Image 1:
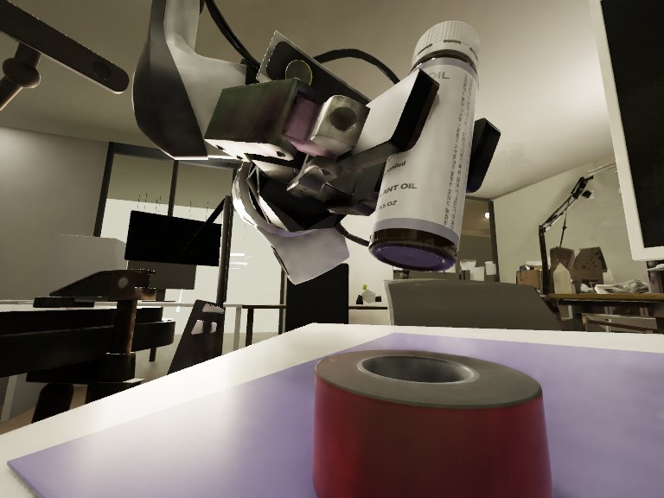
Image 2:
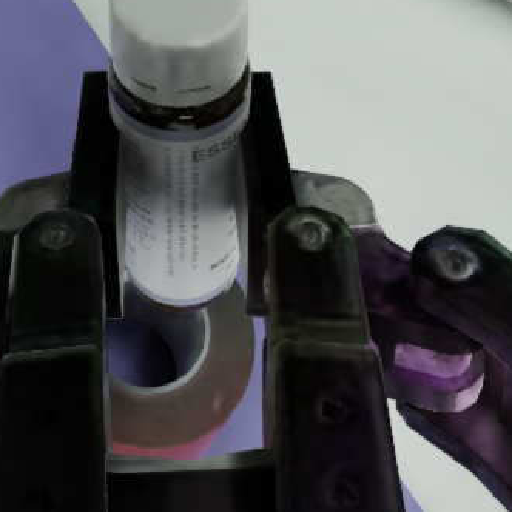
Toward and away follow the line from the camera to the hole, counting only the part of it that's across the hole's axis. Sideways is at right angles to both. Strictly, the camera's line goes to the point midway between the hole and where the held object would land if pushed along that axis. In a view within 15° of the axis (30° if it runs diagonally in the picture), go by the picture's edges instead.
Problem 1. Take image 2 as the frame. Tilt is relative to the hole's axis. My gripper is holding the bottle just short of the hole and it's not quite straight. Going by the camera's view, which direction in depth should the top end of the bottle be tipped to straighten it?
Away from the camera
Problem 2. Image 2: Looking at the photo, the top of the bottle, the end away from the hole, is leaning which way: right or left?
left
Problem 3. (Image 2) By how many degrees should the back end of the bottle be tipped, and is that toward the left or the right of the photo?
13°, toward the right.
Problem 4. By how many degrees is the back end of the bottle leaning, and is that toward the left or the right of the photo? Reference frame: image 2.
13°, toward the left.
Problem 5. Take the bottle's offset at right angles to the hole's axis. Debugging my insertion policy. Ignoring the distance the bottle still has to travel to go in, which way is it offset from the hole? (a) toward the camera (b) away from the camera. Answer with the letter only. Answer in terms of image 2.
b
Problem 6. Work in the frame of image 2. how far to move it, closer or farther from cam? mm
closer, 1 mm
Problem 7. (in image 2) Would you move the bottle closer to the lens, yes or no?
Yes
